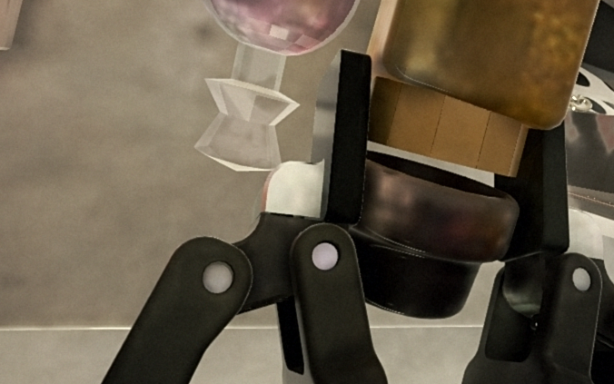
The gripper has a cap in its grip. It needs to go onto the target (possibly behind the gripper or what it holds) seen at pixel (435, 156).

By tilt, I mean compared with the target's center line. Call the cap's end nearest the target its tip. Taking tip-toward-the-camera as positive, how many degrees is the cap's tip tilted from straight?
3 degrees

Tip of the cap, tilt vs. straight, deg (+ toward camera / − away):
3°

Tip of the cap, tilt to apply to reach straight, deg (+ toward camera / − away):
-3°

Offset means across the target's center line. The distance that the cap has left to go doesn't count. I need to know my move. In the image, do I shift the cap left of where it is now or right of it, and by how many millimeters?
Right of it, 0.7 mm

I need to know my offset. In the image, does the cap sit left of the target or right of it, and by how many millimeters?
Left of it, 0.7 mm

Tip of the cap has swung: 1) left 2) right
2

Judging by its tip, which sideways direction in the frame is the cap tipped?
Right
